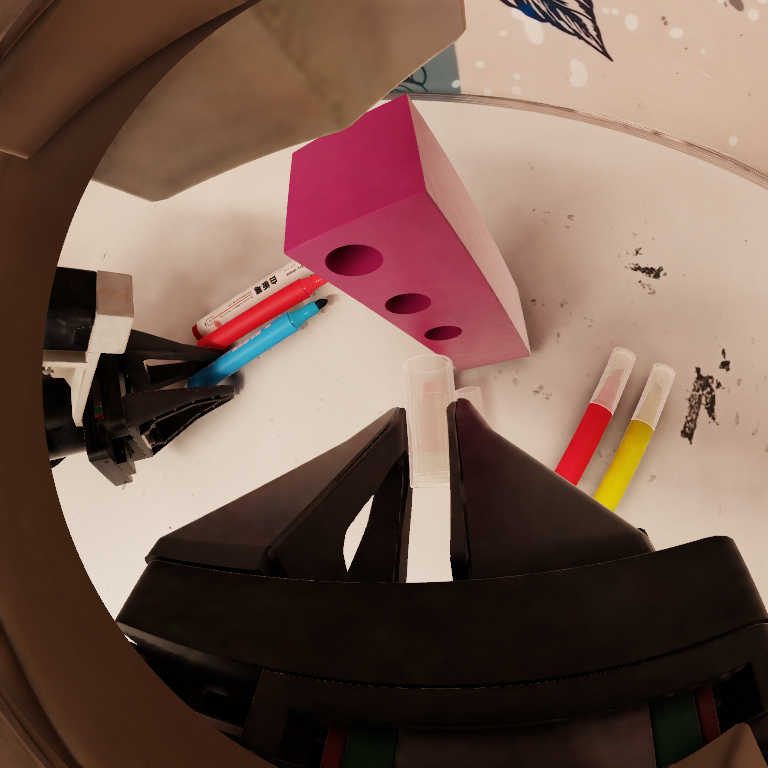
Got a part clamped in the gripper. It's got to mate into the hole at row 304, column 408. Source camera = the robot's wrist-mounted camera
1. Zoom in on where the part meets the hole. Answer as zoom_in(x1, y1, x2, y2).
zoom_in(270, 190, 620, 540)
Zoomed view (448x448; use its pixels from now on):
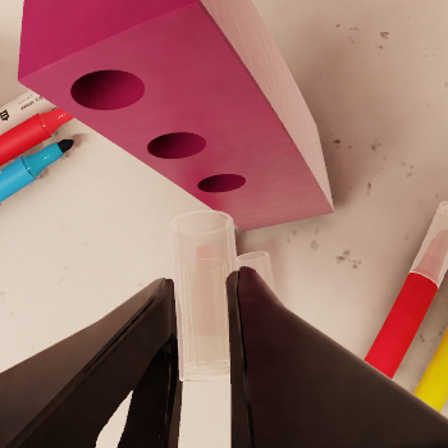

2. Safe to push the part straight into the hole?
No. Swing the part's tail end 5° away from the camera, pivoting on its leading end. Shift the part 4.1 mm left and 11.4 mm away from the camera. Then push it straight in.
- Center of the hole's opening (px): (176, 146)
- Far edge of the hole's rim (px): (178, 158)
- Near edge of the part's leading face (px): (200, 209)
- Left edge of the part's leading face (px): (169, 225)
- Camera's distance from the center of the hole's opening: 13.7 cm
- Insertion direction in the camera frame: [-0.07, -0.96, 0.25]
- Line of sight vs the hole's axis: 64°
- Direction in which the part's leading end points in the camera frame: [-0.04, -0.94, 0.34]
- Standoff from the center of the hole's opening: 26.3 mm
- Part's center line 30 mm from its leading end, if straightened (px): (213, 350)
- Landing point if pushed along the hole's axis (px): (189, 125)
